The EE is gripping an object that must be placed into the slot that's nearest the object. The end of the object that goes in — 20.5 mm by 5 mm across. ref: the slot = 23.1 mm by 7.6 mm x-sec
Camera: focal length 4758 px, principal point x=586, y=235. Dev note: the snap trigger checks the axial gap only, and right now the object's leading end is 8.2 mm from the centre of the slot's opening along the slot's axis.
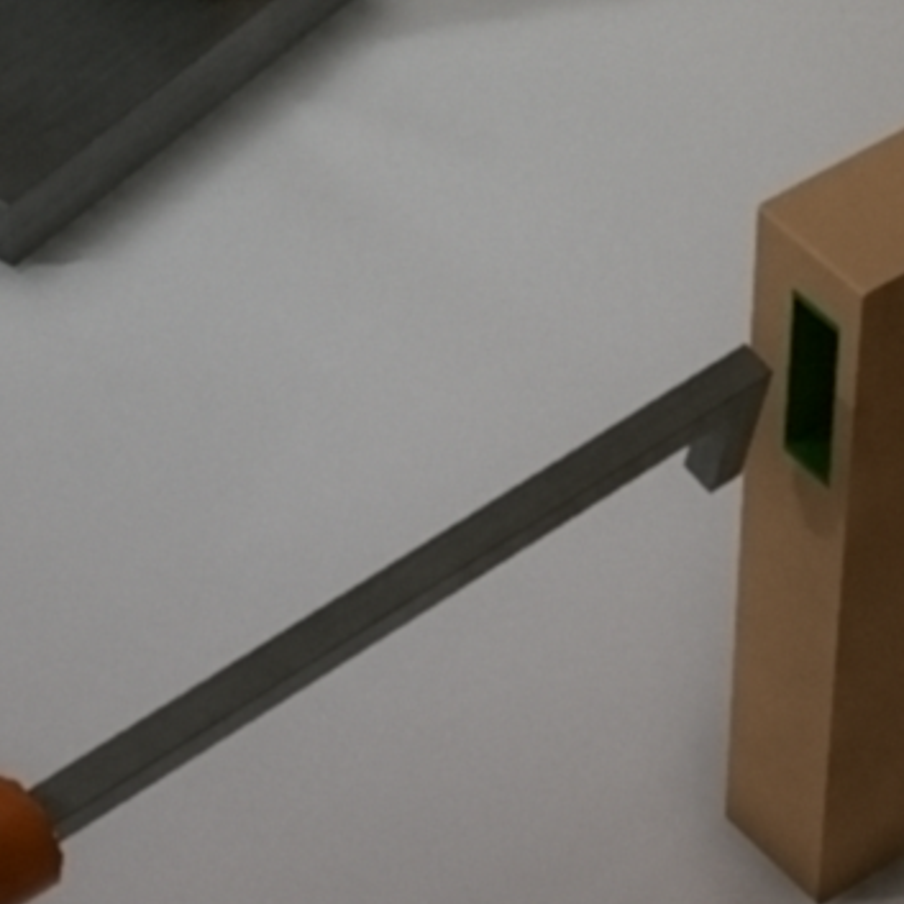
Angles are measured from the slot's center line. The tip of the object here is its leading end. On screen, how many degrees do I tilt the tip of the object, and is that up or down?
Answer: 3°, down
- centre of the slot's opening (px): x=811, y=389

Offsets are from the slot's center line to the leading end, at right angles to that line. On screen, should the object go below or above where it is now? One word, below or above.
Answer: below

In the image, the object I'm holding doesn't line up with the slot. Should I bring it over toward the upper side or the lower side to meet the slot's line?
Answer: lower
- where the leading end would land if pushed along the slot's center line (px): x=800, y=378

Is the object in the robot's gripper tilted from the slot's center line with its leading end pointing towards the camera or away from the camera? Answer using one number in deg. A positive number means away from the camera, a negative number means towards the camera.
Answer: 1
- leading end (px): x=744, y=408
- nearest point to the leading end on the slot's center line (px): x=755, y=420

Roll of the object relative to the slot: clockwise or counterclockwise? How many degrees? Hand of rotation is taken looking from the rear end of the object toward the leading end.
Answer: 13° clockwise

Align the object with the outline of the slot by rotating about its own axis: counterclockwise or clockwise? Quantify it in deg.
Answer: 13° counterclockwise

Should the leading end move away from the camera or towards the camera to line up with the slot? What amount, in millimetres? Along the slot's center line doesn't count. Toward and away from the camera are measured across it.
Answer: 1.0 mm towards

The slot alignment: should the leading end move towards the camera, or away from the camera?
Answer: towards
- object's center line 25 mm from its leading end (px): x=576, y=514

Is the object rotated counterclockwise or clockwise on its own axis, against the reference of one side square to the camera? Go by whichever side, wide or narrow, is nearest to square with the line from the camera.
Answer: counterclockwise
